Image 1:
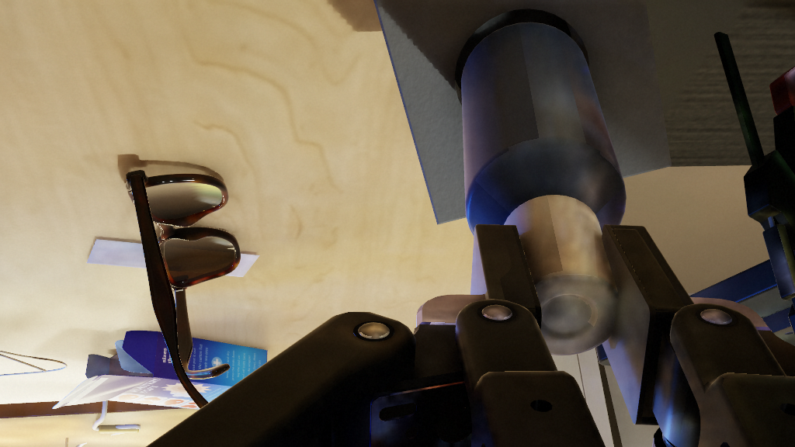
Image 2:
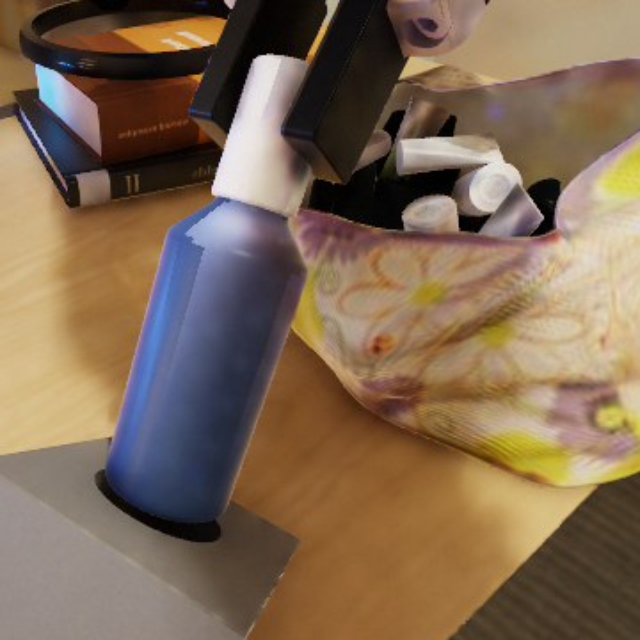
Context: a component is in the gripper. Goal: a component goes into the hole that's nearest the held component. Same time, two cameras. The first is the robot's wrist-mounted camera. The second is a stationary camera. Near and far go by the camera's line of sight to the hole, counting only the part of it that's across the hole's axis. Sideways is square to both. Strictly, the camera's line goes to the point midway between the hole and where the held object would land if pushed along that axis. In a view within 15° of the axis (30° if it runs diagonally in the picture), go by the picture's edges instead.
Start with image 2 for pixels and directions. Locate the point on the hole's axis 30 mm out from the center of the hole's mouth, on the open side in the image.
[203, 407]
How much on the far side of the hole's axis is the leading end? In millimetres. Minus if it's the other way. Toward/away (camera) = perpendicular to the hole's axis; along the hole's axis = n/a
0.3
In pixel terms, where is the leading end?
[164, 491]
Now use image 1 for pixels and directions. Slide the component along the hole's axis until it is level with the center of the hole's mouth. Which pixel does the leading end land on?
[521, 74]
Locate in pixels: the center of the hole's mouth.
[521, 75]
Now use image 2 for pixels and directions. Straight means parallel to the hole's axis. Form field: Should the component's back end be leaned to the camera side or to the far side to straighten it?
The back end should be leaned 8° to the far side.
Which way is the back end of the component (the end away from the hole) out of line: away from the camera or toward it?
Toward it
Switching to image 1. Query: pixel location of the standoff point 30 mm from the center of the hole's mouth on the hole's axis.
[536, 104]
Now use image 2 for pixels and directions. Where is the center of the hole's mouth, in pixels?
[158, 502]
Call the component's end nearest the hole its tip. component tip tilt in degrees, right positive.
6
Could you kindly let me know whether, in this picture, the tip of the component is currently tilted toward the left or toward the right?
The tip is tilted toward the right.
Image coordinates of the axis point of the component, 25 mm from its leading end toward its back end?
[191, 410]
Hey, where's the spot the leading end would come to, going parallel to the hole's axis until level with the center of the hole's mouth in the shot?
[158, 502]
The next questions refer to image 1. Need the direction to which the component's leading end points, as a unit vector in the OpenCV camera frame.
[0.03, -0.56, 0.83]
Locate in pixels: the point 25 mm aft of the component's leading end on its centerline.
[532, 118]
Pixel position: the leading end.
[523, 77]
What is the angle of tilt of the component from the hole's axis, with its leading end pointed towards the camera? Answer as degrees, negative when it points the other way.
8
